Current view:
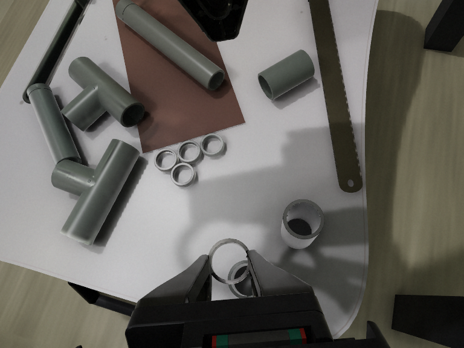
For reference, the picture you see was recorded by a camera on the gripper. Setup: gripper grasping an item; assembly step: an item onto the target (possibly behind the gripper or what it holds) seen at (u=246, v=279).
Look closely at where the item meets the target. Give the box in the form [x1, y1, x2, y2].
[200, 190, 330, 320]
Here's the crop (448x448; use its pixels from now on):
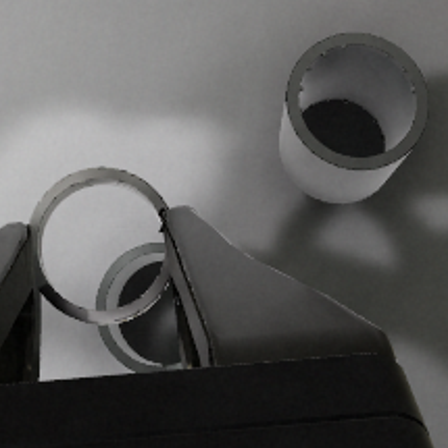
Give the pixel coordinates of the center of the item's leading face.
(103, 247)
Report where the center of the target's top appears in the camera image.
(159, 308)
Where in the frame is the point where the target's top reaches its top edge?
(158, 241)
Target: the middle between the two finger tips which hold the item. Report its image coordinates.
(102, 243)
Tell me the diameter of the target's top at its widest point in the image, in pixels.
136
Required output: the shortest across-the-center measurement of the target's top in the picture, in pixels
129
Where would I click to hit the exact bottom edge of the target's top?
(160, 378)
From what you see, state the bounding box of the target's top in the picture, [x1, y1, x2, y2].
[95, 242, 224, 377]
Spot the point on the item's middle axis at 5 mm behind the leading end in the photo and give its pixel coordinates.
(102, 244)
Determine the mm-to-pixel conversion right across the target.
5.0
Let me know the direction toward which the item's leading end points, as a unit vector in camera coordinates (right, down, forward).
[0.04, 0.34, 0.94]
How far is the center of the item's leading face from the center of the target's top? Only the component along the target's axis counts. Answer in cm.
Hard to tell from nearly end-on: probably 1.2 to 3.7 cm. A look from the side would settle it.
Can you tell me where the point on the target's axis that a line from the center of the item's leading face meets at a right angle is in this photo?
(146, 302)
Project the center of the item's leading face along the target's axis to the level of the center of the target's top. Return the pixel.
(122, 260)
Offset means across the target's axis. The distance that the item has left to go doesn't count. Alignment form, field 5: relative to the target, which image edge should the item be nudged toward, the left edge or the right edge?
Right edge
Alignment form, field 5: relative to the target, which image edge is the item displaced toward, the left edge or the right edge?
Left edge
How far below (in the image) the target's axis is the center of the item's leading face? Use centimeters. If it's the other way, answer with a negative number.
-0.9
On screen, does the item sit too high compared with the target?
Yes
